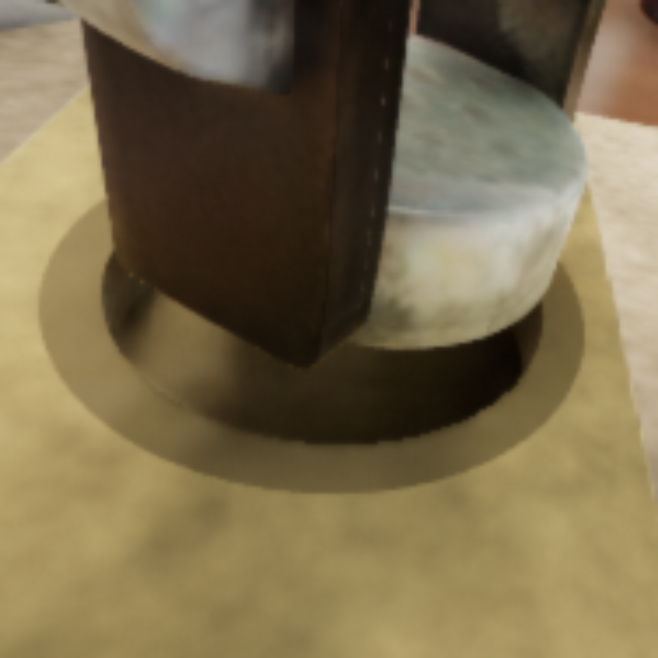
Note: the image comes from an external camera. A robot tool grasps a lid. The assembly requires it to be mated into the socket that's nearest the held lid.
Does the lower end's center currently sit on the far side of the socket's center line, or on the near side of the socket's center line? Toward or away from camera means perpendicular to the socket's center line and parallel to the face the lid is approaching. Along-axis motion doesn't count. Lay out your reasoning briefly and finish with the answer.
Lower end at (380, 229), socket at (341, 276)
Gap along the axis ≈ 3.1 mm
Pushed straight in, it lands at (377, 251)
Its miss has a component of 30.1 px to the far side
Scale that way ≈ 5.33 px/mm
Offset = 30.1 / 5.33 = 5.6 mm
Answer: far side
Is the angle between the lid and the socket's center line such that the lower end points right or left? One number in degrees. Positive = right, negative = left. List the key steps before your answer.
Lower end at (380, 229)
10 mm back along its center line: (393, 151)
If it were straight, that would be at (391, 151)
The difference has a component of 1.8 px right
At about 9.68 px/mm, that's 1.8 / 9.68 = 0.2 mm
Its back end leans asin(0.2 / 10) = 1° that way, so its lower end points left
Answer: -1
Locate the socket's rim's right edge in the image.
(544, 303)
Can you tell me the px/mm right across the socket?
9.4
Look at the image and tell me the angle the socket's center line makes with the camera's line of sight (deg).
52°
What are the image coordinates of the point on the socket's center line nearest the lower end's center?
(344, 254)
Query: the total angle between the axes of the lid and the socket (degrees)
1°
